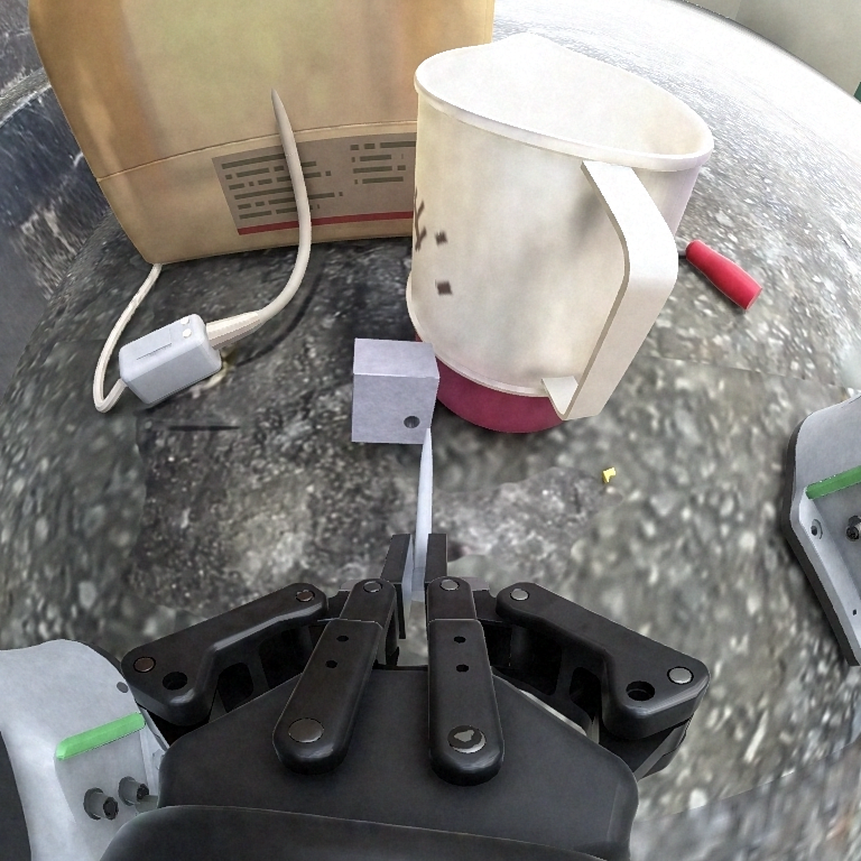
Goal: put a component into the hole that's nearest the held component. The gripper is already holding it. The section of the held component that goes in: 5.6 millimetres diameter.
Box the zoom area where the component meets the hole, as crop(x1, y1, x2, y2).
crop(350, 380, 470, 500)
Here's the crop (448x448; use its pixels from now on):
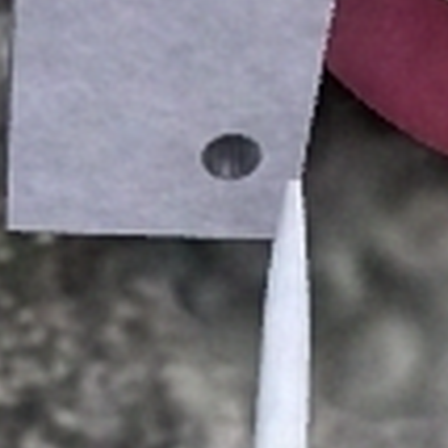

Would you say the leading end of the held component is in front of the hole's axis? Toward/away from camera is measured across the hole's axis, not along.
Yes

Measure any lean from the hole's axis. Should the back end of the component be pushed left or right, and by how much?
Right, 8.3°

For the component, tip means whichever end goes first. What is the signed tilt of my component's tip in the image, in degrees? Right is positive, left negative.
8.3°
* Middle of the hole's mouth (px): [231, 157]
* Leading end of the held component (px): [292, 186]
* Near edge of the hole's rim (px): [228, 134]
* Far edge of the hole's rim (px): [235, 178]
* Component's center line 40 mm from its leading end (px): [281, 426]
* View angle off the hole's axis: 40.0°
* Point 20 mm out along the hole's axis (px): [244, 256]
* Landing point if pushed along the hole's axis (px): [284, 138]
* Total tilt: 8.6°
